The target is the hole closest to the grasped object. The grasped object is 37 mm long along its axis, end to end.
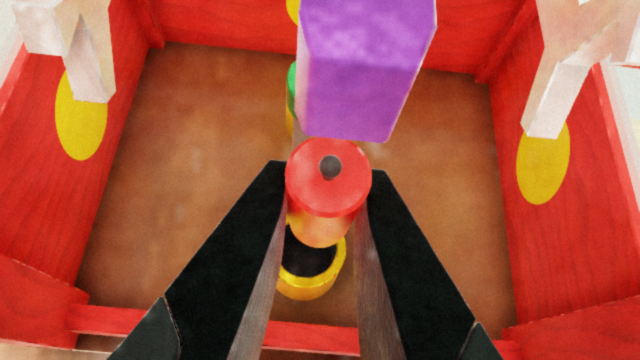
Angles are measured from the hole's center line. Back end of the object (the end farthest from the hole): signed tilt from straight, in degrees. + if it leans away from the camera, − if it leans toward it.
-7.8°
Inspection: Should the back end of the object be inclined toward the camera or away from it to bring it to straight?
The back end should be inclined 7.8° away from the camera.
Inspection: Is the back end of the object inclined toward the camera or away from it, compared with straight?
The back end is inclined 7.8° toward the camera.
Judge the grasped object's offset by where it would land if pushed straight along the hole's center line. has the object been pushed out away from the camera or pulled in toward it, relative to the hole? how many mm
pushed out away from the camera, 4.1 mm
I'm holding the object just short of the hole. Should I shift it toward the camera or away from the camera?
I should shift it toward the camera.
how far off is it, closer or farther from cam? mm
farther, 4.1 mm
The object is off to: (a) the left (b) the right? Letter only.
b
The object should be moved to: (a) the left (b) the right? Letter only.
a
